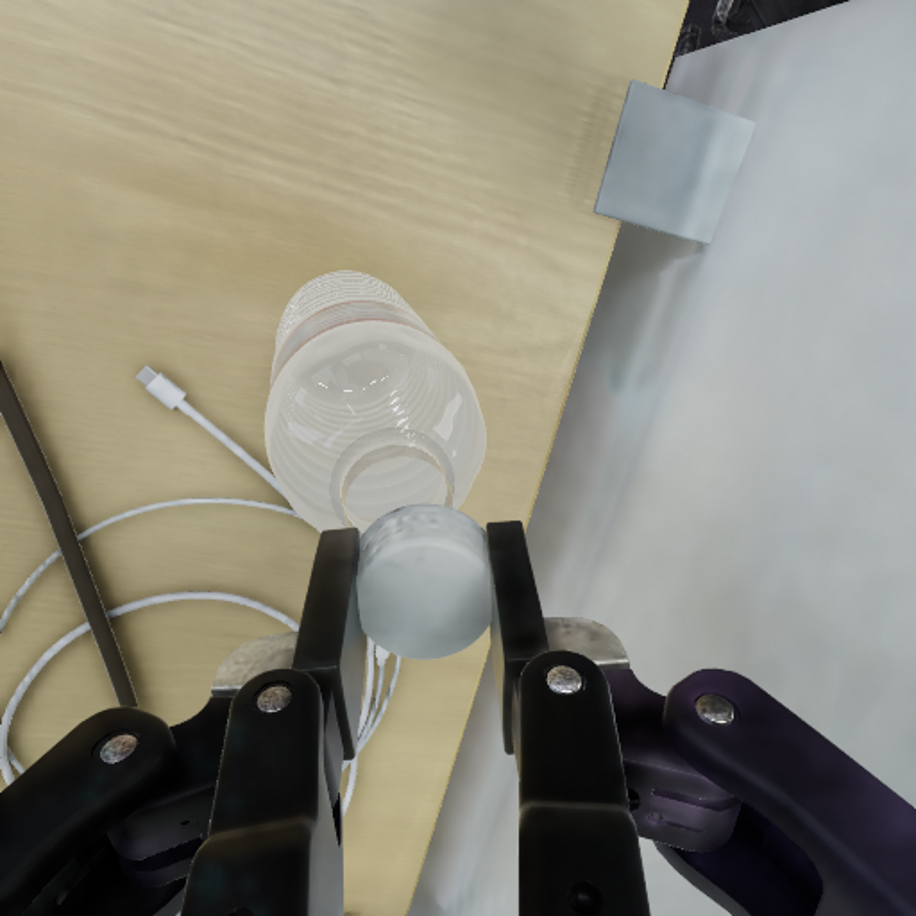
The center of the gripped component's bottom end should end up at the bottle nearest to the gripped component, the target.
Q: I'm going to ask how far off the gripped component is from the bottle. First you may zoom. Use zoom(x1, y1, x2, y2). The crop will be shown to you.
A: zoom(260, 370, 590, 700)
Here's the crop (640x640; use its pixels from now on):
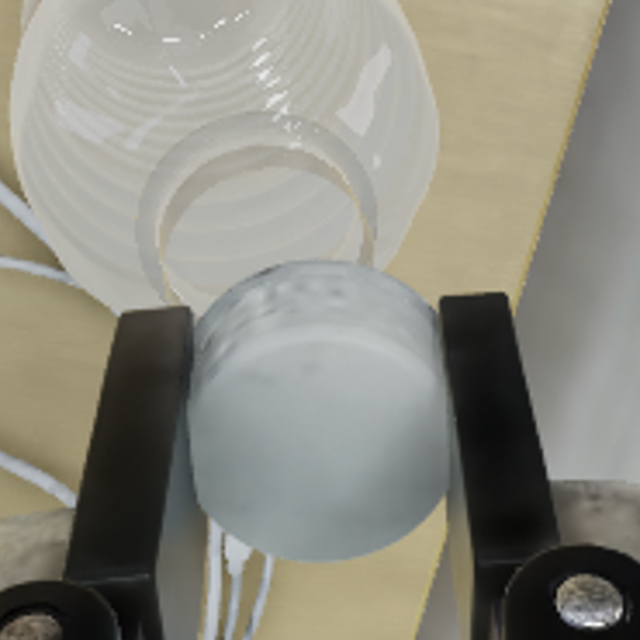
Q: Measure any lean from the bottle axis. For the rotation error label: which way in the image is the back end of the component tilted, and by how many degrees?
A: Left, 9°
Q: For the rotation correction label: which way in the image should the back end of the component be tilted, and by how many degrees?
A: Right, 9°
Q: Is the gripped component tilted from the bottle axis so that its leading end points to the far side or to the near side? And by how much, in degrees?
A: 2° to the far side
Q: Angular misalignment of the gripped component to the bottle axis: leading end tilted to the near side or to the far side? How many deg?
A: 2° to the far side
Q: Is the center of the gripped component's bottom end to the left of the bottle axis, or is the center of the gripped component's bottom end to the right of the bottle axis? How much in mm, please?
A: 1.4 mm right
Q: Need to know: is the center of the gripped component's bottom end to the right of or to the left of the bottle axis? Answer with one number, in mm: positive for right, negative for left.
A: 1.4
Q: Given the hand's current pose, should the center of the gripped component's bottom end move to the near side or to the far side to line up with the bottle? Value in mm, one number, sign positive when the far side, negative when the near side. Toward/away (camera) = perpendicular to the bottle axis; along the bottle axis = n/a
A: -2.2
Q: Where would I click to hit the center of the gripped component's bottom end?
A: [320, 384]
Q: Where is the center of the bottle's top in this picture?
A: [262, 240]
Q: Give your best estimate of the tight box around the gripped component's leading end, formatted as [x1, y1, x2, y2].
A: [179, 257, 459, 501]
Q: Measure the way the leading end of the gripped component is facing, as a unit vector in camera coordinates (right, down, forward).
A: [-0.05, -0.38, 0.92]
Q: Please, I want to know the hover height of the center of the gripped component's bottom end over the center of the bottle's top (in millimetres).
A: 31.7
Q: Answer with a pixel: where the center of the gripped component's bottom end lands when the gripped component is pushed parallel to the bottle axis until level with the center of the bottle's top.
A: [277, 252]
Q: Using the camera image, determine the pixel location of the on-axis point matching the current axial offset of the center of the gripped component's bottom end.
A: [301, 371]
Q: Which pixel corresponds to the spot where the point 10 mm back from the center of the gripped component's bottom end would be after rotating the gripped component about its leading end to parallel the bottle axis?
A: [337, 439]
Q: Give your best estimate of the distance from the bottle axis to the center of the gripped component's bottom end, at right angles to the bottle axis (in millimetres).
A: 2.6
